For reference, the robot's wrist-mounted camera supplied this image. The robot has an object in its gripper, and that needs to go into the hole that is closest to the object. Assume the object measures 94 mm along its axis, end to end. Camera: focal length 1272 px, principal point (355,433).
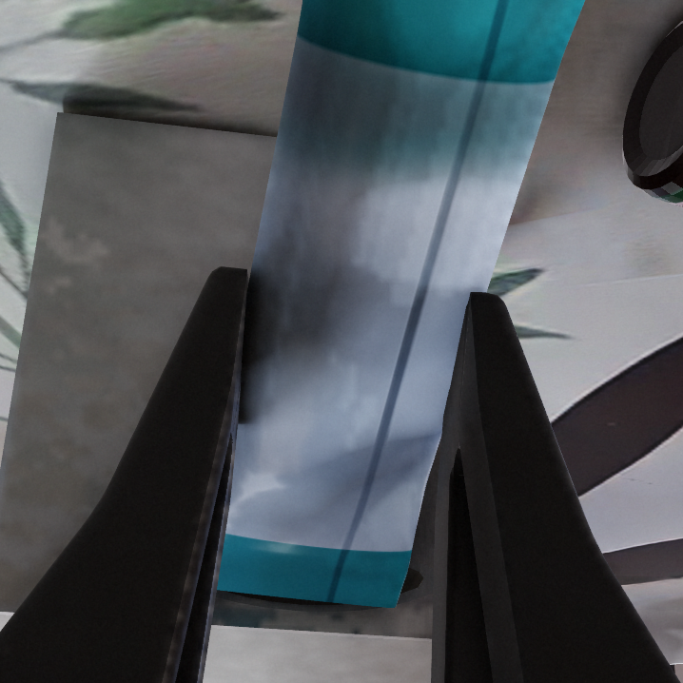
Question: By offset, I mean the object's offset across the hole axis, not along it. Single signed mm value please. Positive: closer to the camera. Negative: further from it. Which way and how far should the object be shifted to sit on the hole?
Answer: -4.1

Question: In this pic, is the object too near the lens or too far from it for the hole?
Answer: Too near

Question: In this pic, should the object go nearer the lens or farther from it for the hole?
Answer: Farther

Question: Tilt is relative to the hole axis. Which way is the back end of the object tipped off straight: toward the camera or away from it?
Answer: The back end is tipped away from the camera.

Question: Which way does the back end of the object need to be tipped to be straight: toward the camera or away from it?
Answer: The back end needs to be tipped toward the camera.

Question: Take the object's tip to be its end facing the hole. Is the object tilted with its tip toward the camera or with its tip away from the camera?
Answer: It's tilted 21° with its tip toward the camera.
